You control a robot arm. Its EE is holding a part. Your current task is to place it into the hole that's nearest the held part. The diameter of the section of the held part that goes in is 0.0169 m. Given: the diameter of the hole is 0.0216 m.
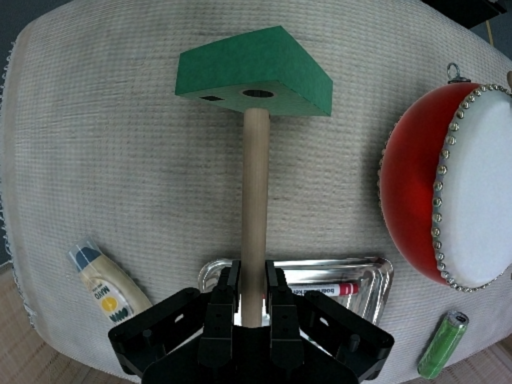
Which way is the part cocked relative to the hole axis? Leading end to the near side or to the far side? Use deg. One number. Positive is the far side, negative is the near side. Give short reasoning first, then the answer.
If it were straight, the part would be seen about 80° from end-on
It's seen about 80° from end-on
Its tail end leans 80 - 80 = 0°
=> 0
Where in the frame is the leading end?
(257, 109)
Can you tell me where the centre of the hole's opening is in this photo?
(258, 93)
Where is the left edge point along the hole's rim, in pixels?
(242, 92)
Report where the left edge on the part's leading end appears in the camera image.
(244, 109)
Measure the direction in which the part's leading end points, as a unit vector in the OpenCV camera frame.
[0.03, -0.98, -0.17]
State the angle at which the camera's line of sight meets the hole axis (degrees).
76
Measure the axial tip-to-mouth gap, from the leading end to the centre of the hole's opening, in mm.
12.9
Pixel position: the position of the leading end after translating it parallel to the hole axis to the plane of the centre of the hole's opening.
(258, 90)
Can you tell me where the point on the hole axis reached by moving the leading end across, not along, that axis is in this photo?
(256, 111)
